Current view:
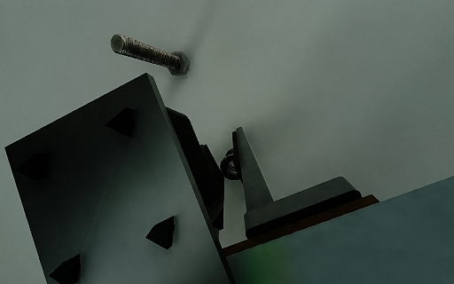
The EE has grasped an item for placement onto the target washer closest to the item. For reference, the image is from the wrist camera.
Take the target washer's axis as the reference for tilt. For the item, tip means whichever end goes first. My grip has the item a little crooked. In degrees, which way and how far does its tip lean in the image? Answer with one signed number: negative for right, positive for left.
19°
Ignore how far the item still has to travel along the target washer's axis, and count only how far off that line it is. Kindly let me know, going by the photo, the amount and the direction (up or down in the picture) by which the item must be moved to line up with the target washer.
Up, 2 mm
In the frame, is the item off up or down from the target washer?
down
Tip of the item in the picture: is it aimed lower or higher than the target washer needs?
higher
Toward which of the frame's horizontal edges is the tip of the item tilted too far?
Toward the top edge
